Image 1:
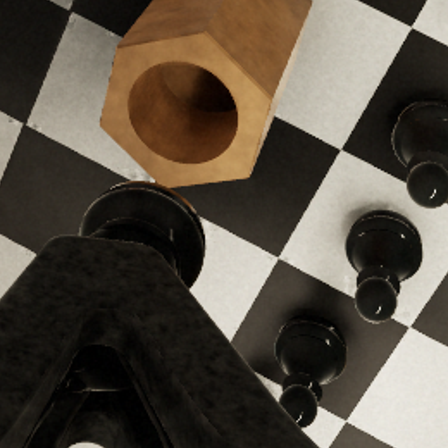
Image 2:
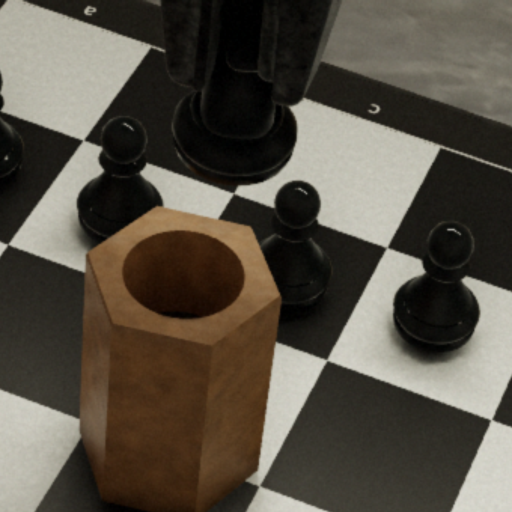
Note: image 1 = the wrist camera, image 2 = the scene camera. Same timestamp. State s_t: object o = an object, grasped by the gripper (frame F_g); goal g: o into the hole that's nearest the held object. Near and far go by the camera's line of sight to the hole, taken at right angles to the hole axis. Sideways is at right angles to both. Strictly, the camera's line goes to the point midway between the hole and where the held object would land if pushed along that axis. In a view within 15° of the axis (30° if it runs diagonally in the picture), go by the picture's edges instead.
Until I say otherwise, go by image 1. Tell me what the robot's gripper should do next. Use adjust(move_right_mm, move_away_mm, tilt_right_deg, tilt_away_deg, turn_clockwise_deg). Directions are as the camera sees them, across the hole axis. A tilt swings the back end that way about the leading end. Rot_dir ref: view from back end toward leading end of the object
adjust(-4.1, -4.4, -1, 0, 0)
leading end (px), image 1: (149,230)
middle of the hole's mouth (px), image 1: (182,113)
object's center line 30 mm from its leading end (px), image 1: (78,372)
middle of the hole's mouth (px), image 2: (183,273)
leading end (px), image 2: (232,147)
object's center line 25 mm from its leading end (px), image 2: (248,16)
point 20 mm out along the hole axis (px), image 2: (191,181)
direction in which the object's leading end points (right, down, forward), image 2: [-0.15, 0.68, 0.72]
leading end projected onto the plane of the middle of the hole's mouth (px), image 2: (220,266)
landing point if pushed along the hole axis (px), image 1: (193,145)
